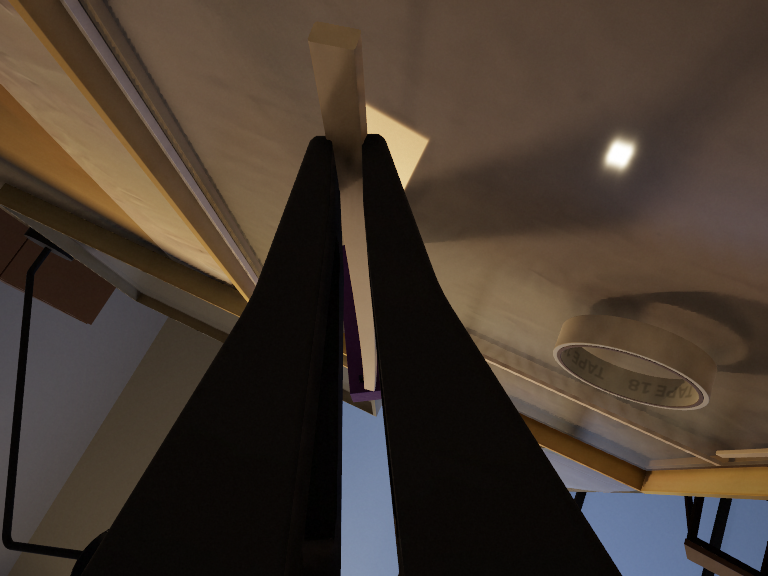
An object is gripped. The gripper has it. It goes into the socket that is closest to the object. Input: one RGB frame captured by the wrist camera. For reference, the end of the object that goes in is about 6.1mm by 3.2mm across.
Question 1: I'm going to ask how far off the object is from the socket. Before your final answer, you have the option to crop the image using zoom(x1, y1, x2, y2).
zoom(320, 340, 420, 440)
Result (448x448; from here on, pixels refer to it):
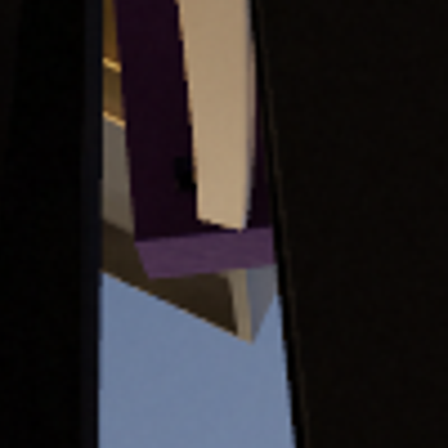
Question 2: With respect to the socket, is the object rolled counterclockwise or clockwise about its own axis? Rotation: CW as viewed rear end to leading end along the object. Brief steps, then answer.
Across its leading end, its midline runs from [200, 206] to [247, 218]
Matched to the socket, that would run from [199, 214] to [248, 209]
So it's rolled about 21° clockwise
So: Clockwise
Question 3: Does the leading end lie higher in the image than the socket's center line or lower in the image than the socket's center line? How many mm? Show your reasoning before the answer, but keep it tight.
Leading end at [223, 212], socket at [202, 171]
Gap along the axis ≈ 2.8 mm
Pushed straight in, it lands at [224, 215]
Its miss has a component of 44.4 px down in the image
Scale that way ≈ 8.09 px/mm
Offset = 44.4 / 8.09 = 5.5 mm
So: 5.5 mm lower
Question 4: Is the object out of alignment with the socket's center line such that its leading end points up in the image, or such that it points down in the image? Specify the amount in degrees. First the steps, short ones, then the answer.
Leading end at [223, 212]
50 mm back along its center line: [216, 130]
If it were straight, that would be at [213, 136]
The difference has a component of 6.0 px up in the image
At about 9.64 px/mm, that's 6.0 / 9.64 = 0.6 mm
Its rear end leans asin(0.6 / 50) = 1° that way, so its leading end points down in the image
So: 1° down
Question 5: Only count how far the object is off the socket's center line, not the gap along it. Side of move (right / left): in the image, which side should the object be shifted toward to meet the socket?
Left
